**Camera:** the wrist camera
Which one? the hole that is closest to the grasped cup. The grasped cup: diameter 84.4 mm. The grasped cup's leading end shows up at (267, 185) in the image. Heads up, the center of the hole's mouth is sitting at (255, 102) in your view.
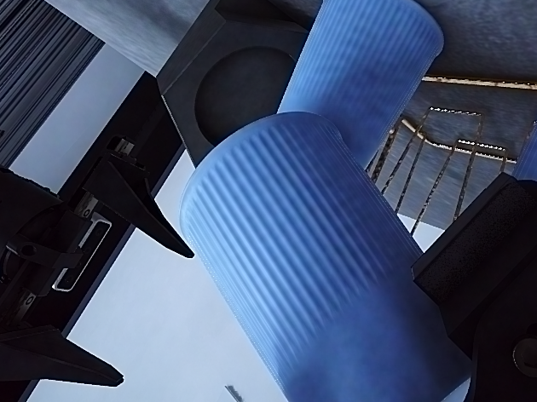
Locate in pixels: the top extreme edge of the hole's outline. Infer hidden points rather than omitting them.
(252, 46)

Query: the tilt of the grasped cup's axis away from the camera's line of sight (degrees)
52 degrees

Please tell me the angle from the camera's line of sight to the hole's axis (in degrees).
29 degrees

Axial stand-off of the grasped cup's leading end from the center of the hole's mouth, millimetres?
112.3 mm

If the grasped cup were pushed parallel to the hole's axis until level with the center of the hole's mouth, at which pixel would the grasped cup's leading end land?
(217, 95)

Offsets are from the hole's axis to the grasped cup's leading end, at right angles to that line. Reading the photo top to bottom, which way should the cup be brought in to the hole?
Toward the bottom

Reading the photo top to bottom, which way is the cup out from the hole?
Toward the top

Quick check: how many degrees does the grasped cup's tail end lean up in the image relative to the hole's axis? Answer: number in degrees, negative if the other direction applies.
-11

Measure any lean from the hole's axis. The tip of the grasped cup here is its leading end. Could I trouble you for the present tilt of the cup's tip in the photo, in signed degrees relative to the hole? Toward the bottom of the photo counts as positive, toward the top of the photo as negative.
-11°

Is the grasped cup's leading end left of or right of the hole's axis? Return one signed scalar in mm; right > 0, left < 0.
-26.5

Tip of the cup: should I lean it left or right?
Right.
